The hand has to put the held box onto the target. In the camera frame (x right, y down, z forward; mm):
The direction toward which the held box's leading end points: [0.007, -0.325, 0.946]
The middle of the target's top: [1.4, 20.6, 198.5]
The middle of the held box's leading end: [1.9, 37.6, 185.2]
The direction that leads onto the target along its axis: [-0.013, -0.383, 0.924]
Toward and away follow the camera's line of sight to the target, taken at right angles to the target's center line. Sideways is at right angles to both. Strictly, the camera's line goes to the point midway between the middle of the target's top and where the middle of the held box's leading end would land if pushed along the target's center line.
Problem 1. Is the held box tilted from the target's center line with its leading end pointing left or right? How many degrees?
Right, 1.0°
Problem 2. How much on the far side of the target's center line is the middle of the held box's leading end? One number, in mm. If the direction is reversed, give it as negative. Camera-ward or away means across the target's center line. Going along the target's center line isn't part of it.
10.6
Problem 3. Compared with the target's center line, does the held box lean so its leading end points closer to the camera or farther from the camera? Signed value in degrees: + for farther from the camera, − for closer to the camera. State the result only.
3.6
